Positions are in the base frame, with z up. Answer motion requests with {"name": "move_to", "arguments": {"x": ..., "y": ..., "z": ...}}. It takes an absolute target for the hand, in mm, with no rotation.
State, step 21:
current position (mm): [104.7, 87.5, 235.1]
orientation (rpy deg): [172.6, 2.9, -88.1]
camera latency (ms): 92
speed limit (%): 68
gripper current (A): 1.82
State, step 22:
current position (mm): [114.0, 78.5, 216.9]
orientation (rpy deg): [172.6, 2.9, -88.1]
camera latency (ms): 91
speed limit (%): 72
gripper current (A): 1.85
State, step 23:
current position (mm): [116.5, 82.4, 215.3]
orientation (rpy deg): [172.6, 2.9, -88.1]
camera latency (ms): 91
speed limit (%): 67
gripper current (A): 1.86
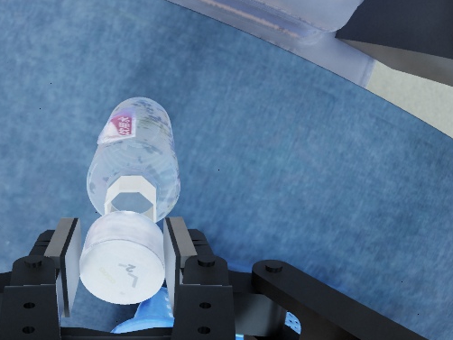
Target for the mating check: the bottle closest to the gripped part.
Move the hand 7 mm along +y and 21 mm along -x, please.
{"name": "move_to", "arguments": {"x": 95.5, "y": 89.4, "z": 215.3}}
